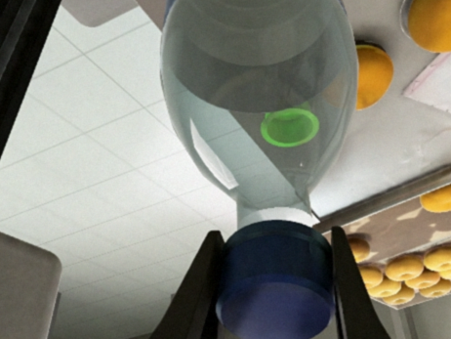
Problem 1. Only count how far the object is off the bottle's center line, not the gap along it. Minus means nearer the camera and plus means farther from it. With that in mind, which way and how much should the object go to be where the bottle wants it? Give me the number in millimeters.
+3.5 mm

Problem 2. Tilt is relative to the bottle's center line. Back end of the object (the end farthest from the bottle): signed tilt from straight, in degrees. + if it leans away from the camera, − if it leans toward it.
-17°

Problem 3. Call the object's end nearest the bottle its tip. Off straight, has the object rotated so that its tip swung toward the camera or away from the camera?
Away from the camera

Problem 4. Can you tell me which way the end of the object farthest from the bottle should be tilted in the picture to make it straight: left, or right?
Right

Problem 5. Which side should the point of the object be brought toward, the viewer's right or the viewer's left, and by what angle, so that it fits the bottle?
The viewer's left, 5°

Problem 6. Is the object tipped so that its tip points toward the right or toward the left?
Its tip points toward the right.
